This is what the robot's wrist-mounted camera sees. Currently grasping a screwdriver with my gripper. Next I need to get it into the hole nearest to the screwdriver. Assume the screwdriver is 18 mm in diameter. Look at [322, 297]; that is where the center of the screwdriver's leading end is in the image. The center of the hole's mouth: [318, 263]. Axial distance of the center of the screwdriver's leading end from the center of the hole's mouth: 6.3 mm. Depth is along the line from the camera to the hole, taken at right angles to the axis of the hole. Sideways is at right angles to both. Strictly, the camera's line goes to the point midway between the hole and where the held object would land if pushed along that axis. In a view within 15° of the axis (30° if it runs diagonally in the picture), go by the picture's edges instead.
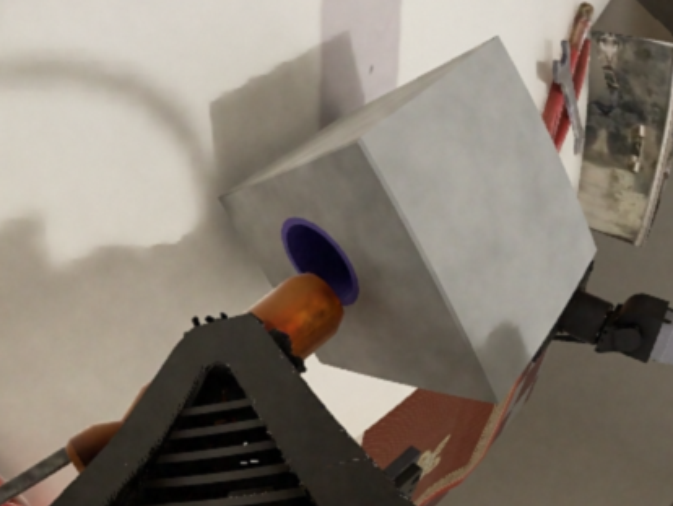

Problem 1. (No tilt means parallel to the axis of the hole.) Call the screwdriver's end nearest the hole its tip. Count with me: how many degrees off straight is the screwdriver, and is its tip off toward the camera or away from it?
1.5 degrees, toward the camera.
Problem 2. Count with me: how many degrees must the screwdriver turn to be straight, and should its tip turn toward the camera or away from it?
1.5 degrees, away from the camera.
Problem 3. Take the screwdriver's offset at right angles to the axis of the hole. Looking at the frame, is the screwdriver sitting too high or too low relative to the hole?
Too low
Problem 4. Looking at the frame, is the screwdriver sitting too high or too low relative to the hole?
Too low
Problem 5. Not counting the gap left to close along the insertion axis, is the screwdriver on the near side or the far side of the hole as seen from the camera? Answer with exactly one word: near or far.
near
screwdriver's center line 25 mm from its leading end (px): [240, 362]
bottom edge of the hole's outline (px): [348, 299]
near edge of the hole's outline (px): [334, 247]
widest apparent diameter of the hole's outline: 91 px
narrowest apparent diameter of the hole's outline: 42 px
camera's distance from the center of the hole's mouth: 12.5 cm
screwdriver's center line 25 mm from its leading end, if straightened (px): [241, 362]
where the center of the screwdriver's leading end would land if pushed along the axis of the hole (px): [340, 281]
